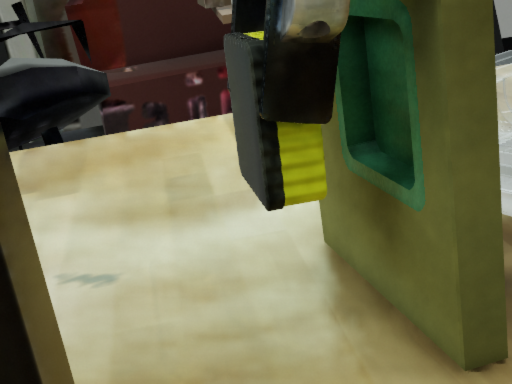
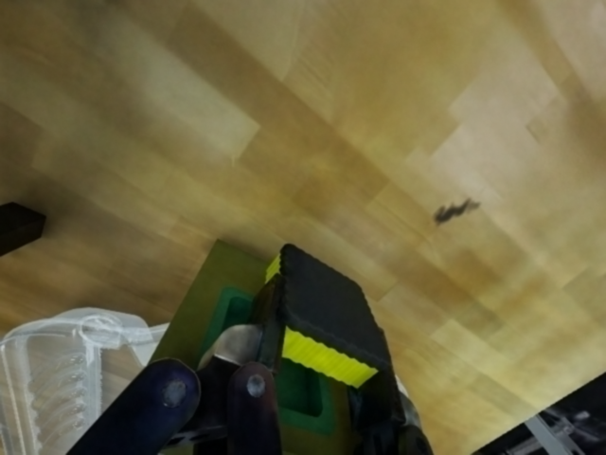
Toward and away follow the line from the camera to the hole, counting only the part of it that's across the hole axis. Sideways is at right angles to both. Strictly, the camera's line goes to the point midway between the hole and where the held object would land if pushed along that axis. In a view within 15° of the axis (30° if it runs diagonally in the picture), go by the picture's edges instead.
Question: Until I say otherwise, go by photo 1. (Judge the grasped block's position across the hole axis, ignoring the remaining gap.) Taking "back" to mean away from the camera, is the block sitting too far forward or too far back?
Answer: too far back
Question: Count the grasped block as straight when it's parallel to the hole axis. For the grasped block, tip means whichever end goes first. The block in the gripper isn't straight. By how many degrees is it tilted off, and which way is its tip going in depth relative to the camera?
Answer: 4°, tip toward the camera
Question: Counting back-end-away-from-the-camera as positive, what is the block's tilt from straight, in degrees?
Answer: 4 degrees
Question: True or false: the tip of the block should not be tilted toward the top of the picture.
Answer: False
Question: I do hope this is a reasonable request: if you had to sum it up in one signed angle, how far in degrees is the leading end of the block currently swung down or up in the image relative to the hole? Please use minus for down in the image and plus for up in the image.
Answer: -3°
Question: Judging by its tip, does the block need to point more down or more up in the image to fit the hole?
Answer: up
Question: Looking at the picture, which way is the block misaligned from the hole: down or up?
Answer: Up
